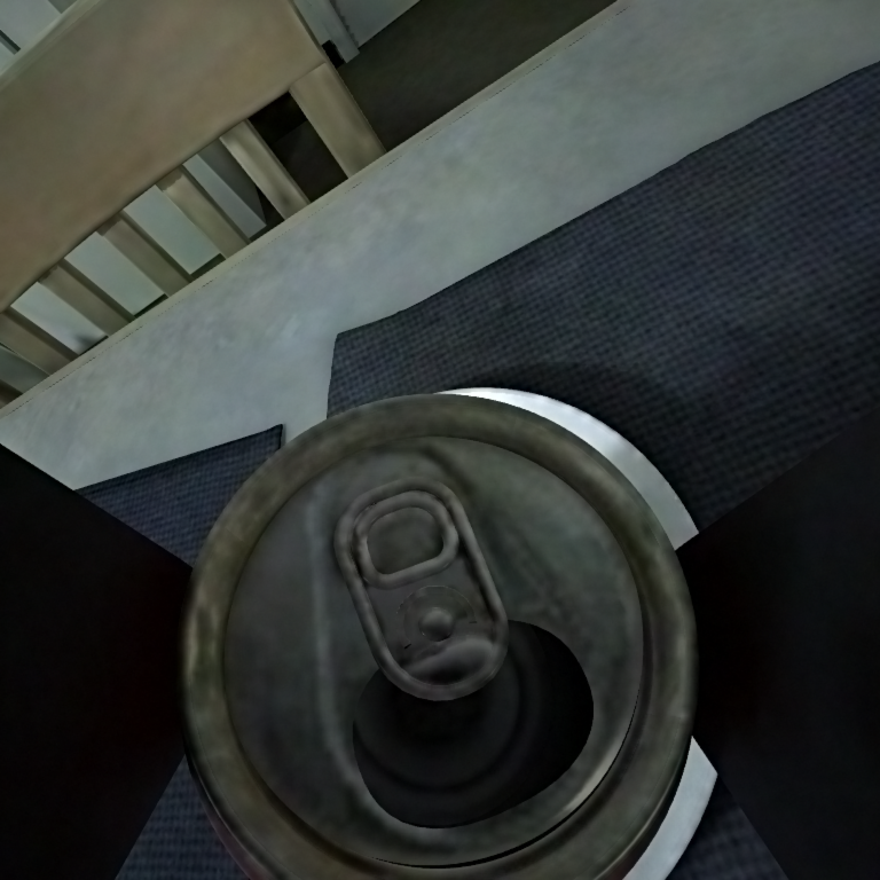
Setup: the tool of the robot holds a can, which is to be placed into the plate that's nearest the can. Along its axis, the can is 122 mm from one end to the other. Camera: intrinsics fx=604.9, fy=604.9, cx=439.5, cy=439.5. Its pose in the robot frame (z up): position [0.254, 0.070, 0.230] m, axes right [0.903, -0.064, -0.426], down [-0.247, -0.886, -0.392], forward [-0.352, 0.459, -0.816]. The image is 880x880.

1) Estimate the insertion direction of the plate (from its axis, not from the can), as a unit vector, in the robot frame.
[0.00, 0.00, -1.00]

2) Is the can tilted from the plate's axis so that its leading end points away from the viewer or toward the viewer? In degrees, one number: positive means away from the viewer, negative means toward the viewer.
25

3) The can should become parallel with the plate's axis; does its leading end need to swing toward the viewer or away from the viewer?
toward

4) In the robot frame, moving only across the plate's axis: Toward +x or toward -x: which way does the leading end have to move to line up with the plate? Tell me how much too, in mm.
18.4 mm -x

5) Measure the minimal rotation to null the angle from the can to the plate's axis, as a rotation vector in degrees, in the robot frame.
[-1, -26, 0]

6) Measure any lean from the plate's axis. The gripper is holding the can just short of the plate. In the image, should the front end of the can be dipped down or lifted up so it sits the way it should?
up

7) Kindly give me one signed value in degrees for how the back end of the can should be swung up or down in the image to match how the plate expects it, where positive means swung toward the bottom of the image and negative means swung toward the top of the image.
+6°

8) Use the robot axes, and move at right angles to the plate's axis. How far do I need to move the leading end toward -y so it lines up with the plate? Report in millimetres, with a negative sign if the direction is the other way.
-22.8

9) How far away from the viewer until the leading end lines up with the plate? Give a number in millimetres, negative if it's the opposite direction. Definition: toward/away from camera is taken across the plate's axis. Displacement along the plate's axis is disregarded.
24.3

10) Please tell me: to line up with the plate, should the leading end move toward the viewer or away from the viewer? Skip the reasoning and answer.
away
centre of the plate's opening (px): (427, 633)
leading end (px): (435, 691)
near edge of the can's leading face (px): (525, 716)
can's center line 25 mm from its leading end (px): (436, 684)
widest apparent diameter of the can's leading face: 198 px
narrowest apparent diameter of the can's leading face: 183 px
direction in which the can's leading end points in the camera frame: [-0.01, 0.44, 0.90]
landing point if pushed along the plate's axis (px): (481, 696)
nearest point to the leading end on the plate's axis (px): (378, 618)
